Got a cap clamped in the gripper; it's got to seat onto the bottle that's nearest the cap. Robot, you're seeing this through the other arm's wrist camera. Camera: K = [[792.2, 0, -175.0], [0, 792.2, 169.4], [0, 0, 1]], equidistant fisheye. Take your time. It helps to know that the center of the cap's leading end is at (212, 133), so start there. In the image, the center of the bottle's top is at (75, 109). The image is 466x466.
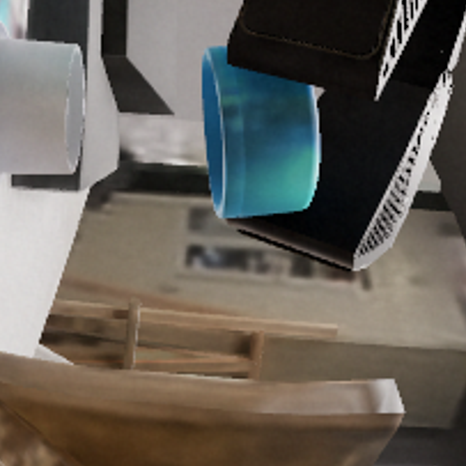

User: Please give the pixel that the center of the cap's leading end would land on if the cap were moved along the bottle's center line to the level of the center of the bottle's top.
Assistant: (71, 124)
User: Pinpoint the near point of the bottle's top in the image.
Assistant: (65, 108)
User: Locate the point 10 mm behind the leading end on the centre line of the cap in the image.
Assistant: (265, 128)
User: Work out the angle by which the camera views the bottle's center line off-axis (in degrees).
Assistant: 82
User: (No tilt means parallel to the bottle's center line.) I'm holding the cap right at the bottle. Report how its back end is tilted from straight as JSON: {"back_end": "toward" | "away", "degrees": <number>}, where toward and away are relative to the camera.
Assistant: {"back_end": "away", "degrees": 5}
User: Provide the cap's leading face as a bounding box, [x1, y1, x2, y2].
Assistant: [201, 47, 225, 218]
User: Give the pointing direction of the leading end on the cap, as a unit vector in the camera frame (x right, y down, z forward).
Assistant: [-0.93, 0.07, 0.37]
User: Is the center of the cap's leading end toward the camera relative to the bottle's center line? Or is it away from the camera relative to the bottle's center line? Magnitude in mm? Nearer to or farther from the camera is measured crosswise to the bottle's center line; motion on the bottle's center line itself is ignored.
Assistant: Hard to tell from this view: somewhere between 14.0 mm toward and 1.0 mm toward. I'd look again from closer, or from another side.
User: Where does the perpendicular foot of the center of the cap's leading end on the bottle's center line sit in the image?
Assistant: (213, 116)
